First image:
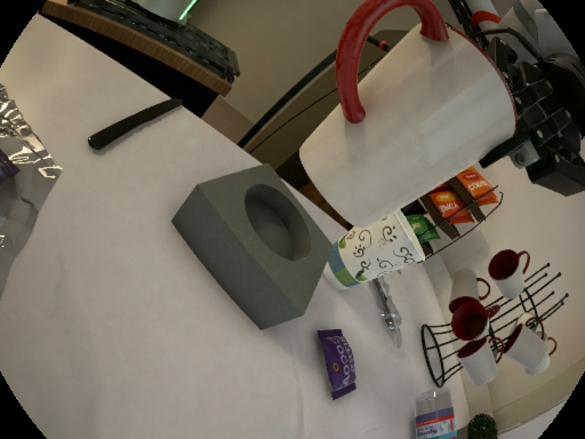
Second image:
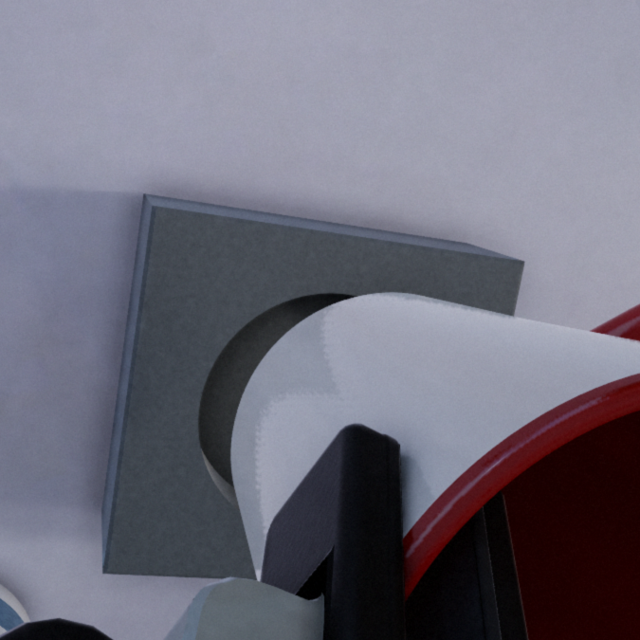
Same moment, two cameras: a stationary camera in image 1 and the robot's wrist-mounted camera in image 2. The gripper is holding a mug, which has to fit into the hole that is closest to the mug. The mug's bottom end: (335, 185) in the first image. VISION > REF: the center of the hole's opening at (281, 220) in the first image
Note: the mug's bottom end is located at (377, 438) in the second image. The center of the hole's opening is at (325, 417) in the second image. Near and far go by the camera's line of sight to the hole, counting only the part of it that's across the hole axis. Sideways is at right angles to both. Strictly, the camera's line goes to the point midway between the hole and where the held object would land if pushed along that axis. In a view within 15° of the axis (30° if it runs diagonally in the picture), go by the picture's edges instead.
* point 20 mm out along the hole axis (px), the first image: (299, 206)
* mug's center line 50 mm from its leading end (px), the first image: (396, 136)
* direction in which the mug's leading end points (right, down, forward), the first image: [-0.68, 0.55, 0.48]
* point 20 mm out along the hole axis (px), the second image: (343, 440)
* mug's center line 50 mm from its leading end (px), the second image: (470, 528)
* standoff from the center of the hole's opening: 54 mm
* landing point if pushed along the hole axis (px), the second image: (321, 376)
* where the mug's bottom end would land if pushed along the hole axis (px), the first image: (277, 228)
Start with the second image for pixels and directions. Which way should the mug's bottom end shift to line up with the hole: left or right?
right
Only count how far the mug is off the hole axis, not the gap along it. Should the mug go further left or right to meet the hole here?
right
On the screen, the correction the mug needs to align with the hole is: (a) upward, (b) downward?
(b) downward
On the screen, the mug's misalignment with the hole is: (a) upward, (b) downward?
(a) upward
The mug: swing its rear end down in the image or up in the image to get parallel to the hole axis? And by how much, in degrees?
0°
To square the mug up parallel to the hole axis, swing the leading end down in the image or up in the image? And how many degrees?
0°
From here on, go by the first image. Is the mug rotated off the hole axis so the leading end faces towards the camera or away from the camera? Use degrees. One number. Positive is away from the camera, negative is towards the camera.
1
